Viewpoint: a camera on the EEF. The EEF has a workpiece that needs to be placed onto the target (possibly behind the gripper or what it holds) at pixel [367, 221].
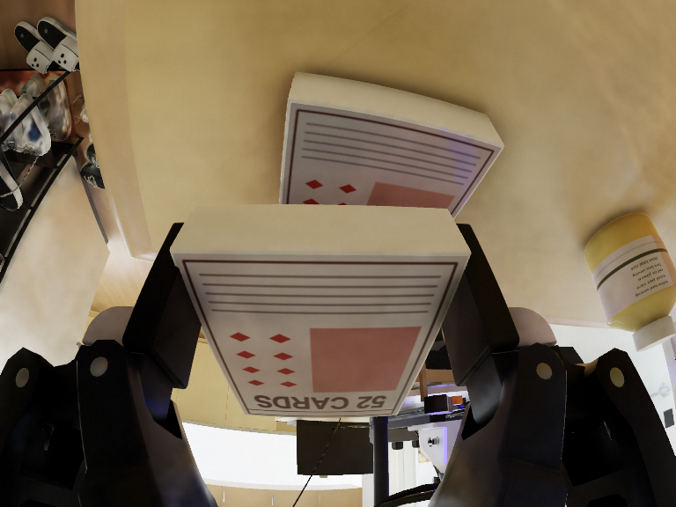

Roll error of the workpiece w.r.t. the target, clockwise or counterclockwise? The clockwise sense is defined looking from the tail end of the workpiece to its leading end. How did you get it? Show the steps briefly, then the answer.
Across its leading end, its midline runs from (226, 317) to (414, 319)
Matched to the target, that would run from (224, 309) to (411, 326)
So it's rolled about 8° counterclockwise
Answer: Counterclockwise

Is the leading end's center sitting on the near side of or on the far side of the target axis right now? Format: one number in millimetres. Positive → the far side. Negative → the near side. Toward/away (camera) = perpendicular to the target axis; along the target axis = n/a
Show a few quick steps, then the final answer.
Leading end at (320, 320), target at (367, 221)
Gap along the axis ≈ 34.7 mm
Pushed straight on, it lands at (323, 236)
Its miss has a component of 14.8 px to the far side
Scale that way ≈ 1.61 px/mm
Offset = 14.8 / 1.61 = 9.2 mm
Answer: 9.2

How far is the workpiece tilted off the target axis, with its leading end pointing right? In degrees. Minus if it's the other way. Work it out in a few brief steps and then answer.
Leading end at (320, 320)
10 mm back along its center line: (320, 345)
If it were straight, that would be at (319, 348)
The difference has a component of 1.4 px right
At about 3.12 px/mm, that's 1.4 / 3.12 = 0.4 mm
Its tail end leans asin(0.4 / 10) = 2° that way, so its leading end points left
Answer: -2

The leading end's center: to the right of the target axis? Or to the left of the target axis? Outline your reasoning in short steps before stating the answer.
Leading end at (320, 320), target at (367, 221)
Gap along the axis ≈ 34.7 mm
Pushed straight on, it lands at (323, 236)
Its miss has a component of 44.6 px left
Scale that way ≈ 2.64 px/mm
Offset = 44.6 / 2.64 = 16.9 mm
Answer: Left

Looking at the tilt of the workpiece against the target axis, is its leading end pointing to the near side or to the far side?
Far side

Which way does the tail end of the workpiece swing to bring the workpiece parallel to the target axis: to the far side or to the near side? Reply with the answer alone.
Far side

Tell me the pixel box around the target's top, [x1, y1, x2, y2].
[275, 97, 507, 284]

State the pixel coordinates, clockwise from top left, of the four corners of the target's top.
(286, 97), (507, 145), (406, 284), (275, 272)

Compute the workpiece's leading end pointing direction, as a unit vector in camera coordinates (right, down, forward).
[-0.03, -0.64, 0.77]

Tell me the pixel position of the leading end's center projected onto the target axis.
(372, 309)
